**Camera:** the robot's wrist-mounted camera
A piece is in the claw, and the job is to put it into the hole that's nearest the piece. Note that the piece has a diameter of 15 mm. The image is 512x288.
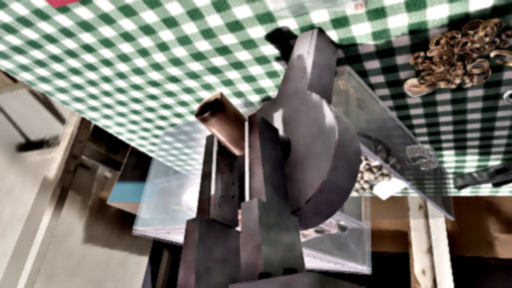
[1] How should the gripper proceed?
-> Tilt the piece's rear end 14.1° toward the bottom of the picture and 7.5° toward the viewer, pivoting on its leading end. Shift the piece 2.9 mm toward the top of the picture and 6.2 mm toward the viewer. Then guide it straight in.

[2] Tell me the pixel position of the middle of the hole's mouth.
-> (275, 151)

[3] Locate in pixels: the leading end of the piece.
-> (246, 143)

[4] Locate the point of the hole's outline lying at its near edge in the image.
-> (287, 158)

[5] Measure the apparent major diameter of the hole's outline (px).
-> 40

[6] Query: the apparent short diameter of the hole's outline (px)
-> 27

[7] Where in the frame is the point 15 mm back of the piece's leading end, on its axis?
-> (224, 121)

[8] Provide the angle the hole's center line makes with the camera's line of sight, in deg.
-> 47.3

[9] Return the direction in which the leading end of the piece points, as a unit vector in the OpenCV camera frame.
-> [0.60, 0.62, 0.51]

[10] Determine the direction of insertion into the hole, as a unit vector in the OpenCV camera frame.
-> [0.68, 0.38, 0.63]

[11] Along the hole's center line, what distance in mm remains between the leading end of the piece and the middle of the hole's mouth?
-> 12.0 mm

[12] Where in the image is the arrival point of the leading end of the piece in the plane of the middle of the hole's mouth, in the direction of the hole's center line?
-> (264, 153)

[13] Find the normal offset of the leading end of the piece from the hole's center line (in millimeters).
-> 6.8
